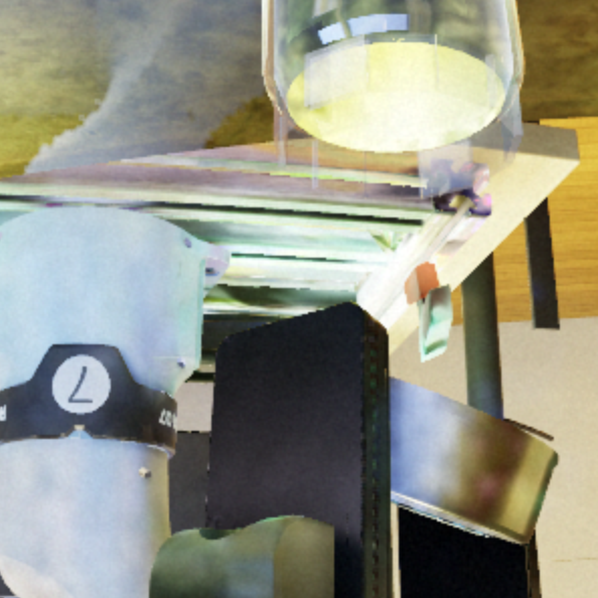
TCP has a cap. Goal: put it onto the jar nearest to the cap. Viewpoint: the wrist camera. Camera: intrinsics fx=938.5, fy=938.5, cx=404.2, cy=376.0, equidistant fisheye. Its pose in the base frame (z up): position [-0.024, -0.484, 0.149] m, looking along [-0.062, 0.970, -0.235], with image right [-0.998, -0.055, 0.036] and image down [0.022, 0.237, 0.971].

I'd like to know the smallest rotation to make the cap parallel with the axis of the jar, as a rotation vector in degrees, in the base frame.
[6, -22, 0]
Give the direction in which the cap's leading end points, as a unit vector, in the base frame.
[-0.37, -0.10, -0.92]
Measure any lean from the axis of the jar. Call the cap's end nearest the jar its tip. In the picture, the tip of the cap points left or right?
right
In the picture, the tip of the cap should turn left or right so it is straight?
left
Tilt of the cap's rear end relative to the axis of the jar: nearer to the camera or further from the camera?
Further
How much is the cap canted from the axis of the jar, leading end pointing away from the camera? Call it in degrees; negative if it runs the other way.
-4
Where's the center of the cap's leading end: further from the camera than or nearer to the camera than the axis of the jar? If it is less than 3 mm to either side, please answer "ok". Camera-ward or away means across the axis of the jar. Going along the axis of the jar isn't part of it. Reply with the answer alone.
ok
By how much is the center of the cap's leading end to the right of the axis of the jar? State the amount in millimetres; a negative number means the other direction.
0.1
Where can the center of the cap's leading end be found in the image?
(408, 406)
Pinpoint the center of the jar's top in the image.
(397, 149)
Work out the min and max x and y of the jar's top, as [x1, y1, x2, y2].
[273, 86, 521, 200]
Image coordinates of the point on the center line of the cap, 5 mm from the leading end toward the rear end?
(396, 439)
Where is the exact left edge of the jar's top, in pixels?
(272, 155)
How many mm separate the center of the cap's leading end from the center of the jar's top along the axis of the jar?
41.6 mm
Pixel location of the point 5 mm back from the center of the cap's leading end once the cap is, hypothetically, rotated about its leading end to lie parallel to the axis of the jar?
(409, 441)
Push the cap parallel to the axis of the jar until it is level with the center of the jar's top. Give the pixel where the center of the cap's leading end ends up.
(398, 144)
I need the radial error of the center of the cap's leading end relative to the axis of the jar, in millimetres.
1.8 mm
